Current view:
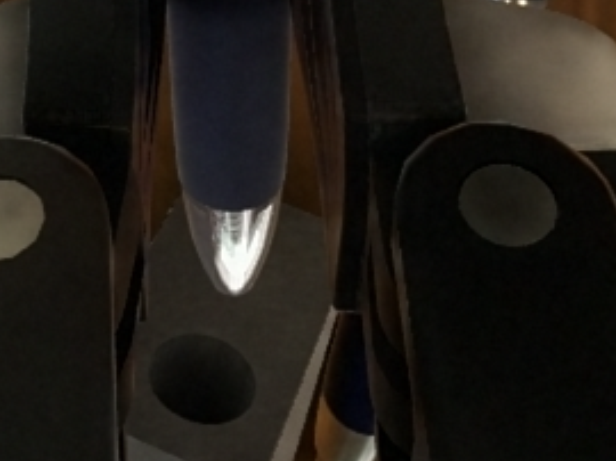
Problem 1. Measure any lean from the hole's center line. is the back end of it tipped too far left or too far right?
left
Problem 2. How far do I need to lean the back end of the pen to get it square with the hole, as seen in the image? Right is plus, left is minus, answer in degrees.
8°
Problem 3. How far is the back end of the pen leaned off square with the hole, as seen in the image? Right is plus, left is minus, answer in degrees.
-8°
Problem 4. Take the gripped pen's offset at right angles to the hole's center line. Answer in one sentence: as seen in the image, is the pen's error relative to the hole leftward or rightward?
Its error is rightward.
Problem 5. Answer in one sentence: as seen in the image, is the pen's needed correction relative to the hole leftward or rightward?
Its needed correction is leftward.
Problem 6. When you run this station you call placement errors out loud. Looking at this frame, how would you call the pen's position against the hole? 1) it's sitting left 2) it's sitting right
2
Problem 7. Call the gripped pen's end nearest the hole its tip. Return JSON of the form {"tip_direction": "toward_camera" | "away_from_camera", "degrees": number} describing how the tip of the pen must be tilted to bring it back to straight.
{"tip_direction": "toward_camera", "degrees": 12}
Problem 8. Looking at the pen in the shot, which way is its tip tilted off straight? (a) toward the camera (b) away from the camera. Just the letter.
b
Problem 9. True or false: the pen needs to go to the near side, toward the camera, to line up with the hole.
True
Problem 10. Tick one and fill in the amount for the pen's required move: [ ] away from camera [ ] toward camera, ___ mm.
Toward camera, 3.1 mm
